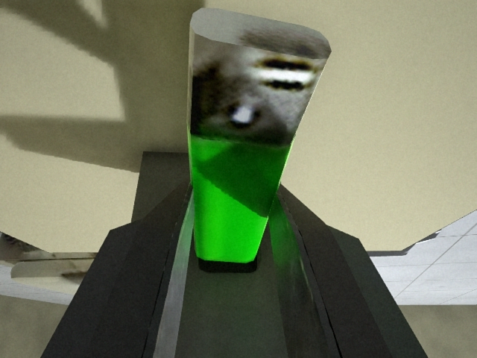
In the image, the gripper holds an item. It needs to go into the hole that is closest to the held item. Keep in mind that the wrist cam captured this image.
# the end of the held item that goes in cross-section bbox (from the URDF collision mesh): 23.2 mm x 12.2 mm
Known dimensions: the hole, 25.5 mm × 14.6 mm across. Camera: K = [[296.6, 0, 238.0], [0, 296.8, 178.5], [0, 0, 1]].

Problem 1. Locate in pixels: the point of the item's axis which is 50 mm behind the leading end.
(239, 154)
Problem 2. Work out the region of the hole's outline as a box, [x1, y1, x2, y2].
[196, 235, 261, 272]
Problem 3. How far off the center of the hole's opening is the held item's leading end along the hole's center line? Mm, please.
Can't tell exactly when looking along the axis: roughly 0 to 9 mm. A look from the side would help.
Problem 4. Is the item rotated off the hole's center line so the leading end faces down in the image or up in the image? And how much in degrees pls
down, 11°
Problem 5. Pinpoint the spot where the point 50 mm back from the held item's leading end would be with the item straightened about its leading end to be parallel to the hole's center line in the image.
(234, 186)
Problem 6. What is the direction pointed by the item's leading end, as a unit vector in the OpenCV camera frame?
[-0.10, 0.63, 0.77]
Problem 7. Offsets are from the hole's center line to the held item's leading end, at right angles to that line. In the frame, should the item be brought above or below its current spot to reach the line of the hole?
Below
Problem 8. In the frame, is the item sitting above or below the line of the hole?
Above
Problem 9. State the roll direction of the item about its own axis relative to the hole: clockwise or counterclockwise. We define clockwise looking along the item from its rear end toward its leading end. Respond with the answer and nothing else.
clockwise
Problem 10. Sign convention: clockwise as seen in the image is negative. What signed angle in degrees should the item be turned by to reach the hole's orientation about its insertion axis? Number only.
3
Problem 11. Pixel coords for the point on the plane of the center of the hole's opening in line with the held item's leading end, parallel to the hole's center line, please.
(225, 251)
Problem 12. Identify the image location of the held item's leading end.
(226, 246)
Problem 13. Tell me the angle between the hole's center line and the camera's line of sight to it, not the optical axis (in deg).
14°
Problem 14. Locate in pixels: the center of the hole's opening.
(229, 253)
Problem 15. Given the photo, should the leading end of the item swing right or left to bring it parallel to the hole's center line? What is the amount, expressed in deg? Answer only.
right, 2°
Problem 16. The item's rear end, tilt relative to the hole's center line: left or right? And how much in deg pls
right, 2°
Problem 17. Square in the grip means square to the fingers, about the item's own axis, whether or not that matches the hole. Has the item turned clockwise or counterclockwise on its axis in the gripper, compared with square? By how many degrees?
clockwise, 2°
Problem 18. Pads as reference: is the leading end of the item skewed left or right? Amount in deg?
left, 1°
